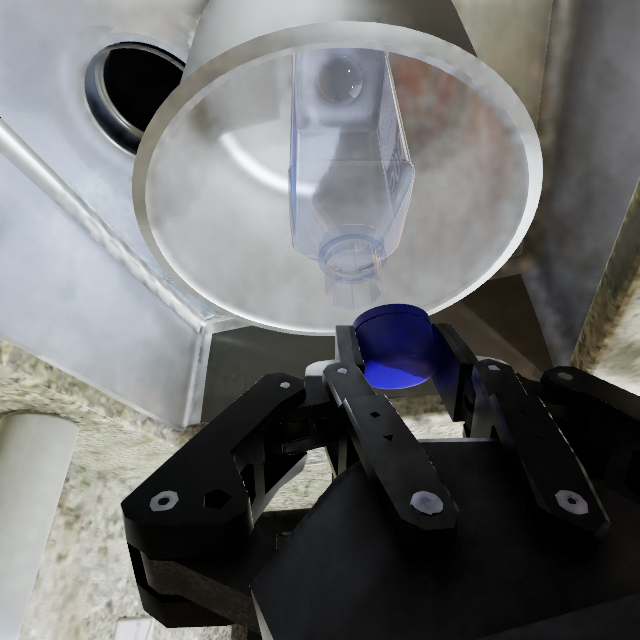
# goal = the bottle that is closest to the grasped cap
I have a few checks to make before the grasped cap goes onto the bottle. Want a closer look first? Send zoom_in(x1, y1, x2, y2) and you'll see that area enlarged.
zoom_in(280, 210, 470, 400)
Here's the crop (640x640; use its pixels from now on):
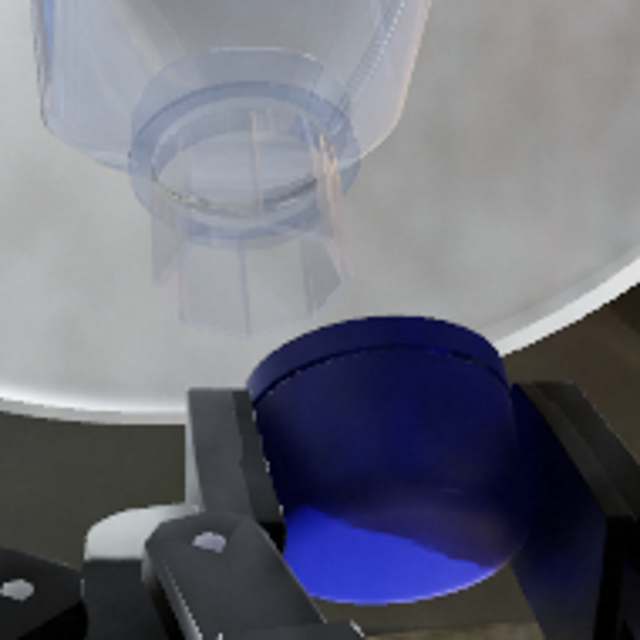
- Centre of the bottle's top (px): (253, 284)
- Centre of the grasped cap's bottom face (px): (372, 391)
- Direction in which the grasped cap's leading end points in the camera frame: [-0.03, -0.83, 0.56]
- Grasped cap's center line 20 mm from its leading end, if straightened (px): (392, 541)
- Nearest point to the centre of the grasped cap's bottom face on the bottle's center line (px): (264, 413)
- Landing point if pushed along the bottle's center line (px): (355, 261)
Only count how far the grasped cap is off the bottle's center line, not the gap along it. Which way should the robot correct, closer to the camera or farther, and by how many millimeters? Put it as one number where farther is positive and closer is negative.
+3 mm
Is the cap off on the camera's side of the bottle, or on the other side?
the camera's side
